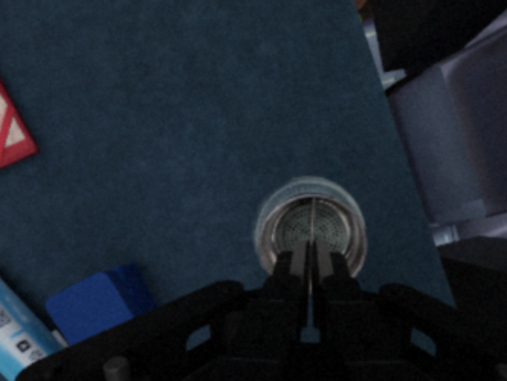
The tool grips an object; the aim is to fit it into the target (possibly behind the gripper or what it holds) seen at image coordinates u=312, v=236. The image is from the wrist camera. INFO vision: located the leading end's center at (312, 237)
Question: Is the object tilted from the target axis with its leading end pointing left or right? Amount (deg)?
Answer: Hard to tell from this view: probably between 8.0 degrees left and 22.0 degrees right. I'd look again from closer, or from another side.
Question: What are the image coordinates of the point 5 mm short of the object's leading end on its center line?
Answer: (312, 240)
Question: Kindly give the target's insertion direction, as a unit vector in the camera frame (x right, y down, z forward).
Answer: [-0.09, -0.10, 0.99]
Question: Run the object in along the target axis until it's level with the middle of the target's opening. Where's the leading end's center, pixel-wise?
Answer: (310, 236)
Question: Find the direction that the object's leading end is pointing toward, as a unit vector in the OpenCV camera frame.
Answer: [0.00, -0.38, 0.92]
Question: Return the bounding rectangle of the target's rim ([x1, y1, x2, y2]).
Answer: [263, 186, 360, 284]
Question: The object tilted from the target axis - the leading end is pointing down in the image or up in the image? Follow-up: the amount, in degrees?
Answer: Hard to tell from this view: somewhere between 23.0 degrees up and 7.0 degrees down. I'd look again from closer, or from another side.
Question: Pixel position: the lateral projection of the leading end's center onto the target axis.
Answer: (314, 237)
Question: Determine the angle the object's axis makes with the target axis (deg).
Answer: 17.5 degrees
